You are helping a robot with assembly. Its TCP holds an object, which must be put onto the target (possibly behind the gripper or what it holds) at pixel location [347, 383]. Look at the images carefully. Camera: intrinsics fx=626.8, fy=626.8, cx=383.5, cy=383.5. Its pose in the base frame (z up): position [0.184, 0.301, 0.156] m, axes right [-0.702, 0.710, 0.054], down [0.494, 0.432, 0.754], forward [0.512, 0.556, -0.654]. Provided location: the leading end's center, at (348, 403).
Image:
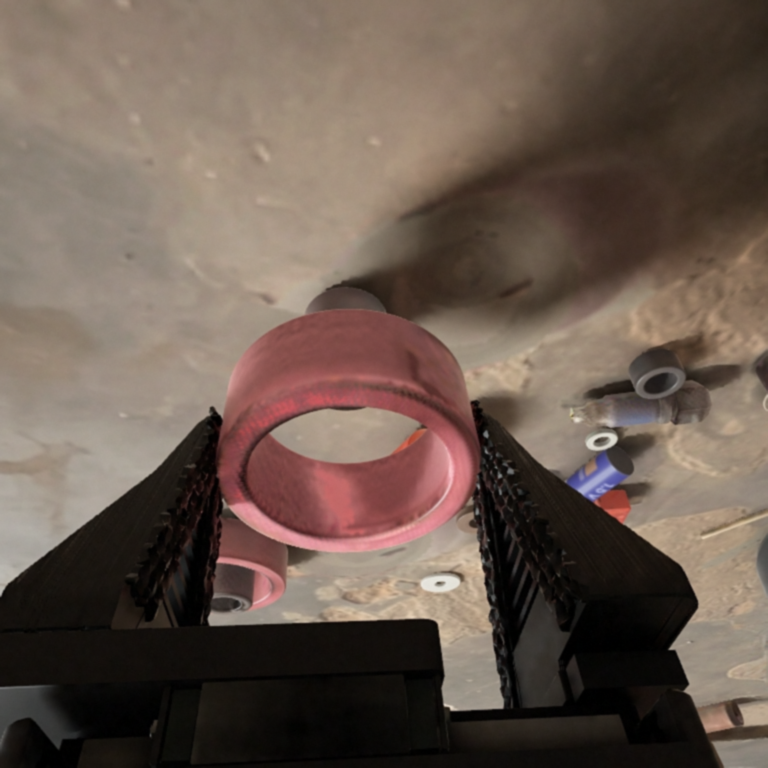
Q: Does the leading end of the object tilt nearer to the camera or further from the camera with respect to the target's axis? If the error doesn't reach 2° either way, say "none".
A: Further
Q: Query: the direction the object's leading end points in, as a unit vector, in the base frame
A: [0.08, 0.07, -0.99]
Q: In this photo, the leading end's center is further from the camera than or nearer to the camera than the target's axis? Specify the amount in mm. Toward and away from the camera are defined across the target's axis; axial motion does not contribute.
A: 0.0 mm
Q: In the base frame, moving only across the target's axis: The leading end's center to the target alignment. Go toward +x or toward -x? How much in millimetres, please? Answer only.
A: +x, 0.2 mm
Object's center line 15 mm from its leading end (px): (349, 440)
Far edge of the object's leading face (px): (349, 477)
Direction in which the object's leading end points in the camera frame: [-0.06, -0.68, 0.73]
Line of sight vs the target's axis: 49.0°
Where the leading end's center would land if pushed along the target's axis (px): (348, 383)
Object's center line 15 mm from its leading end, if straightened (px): (349, 444)
